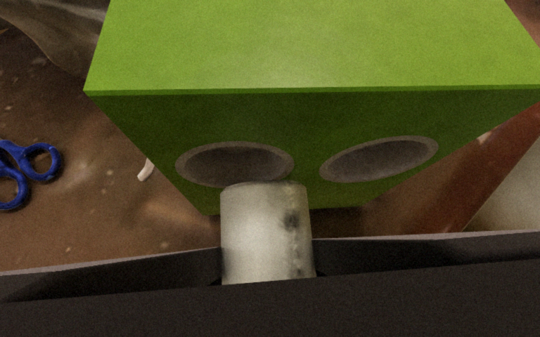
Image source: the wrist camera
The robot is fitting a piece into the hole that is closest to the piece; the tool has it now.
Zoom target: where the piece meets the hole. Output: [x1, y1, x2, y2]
[100, 50, 370, 320]
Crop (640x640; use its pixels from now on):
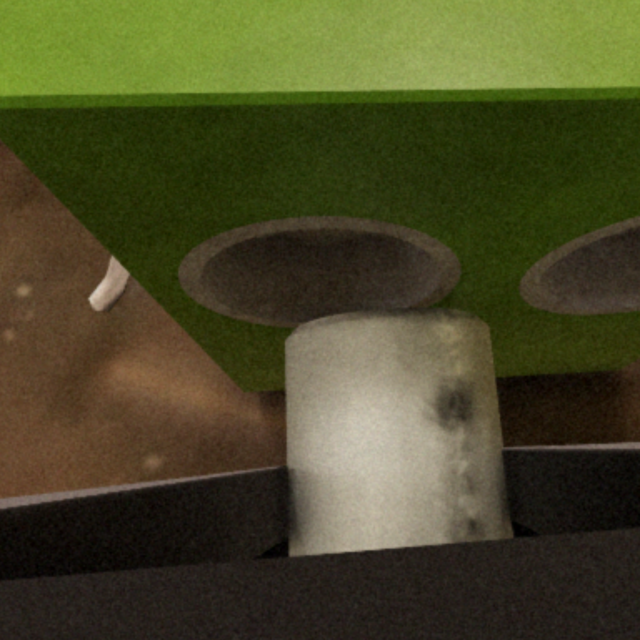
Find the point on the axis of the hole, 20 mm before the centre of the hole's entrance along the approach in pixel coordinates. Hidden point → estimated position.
(327, 421)
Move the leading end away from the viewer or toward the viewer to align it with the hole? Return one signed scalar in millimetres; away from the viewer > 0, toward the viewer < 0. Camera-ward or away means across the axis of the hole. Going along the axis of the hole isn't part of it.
-12.7
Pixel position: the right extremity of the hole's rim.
(440, 279)
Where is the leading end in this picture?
(387, 328)
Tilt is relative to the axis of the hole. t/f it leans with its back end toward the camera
false
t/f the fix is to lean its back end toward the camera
true
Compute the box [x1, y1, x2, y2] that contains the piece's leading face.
[285, 305, 486, 345]
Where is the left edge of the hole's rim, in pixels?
(204, 290)
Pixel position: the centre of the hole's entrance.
(324, 284)
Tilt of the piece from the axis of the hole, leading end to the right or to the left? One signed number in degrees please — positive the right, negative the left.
-0.5
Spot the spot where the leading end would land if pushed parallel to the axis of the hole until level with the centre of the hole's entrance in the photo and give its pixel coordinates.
(386, 311)
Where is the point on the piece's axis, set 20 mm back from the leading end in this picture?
(395, 451)
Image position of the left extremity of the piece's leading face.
(286, 334)
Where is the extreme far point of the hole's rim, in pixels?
(331, 323)
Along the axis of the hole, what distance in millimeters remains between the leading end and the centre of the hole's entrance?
3.1 mm
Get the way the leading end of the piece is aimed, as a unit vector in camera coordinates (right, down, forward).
[-0.07, -0.96, 0.26]
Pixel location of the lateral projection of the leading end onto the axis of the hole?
(325, 304)
